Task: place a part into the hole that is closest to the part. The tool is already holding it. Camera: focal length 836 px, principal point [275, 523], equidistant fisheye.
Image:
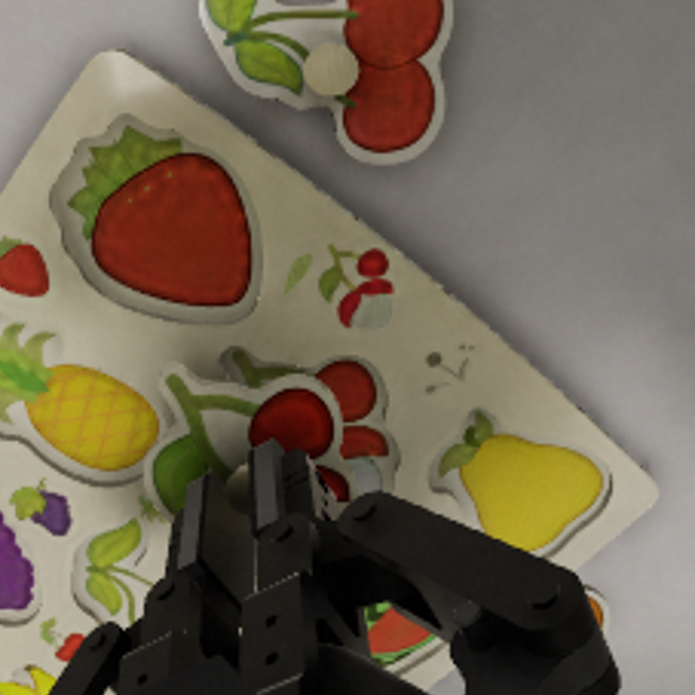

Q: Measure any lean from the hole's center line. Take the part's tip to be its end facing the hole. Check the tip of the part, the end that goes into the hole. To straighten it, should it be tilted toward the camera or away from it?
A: Toward the camera

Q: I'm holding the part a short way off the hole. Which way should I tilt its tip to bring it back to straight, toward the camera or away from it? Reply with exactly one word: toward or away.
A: toward

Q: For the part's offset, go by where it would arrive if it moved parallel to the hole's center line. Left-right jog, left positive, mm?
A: -15 mm

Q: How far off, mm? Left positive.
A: 15 mm

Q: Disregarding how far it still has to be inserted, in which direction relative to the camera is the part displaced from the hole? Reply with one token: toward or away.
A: toward

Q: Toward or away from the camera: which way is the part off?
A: Toward the camera

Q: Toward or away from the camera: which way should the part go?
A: Away from the camera
